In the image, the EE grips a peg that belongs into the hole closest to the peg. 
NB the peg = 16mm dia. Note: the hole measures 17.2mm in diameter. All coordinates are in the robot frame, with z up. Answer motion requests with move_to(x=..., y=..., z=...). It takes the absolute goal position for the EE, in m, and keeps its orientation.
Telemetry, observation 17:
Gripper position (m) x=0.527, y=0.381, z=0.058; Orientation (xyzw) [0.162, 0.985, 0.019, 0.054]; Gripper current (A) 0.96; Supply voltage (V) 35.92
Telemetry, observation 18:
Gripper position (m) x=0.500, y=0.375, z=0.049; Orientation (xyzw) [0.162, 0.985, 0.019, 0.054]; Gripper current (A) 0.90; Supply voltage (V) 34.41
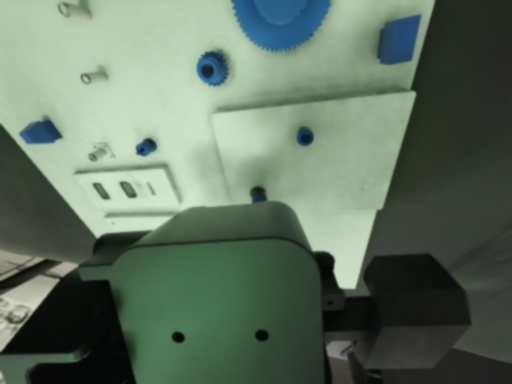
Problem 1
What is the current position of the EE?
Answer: x=0.500, y=0.375, z=0.049

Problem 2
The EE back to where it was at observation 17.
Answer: move_to(x=0.527, y=0.381, z=0.058)
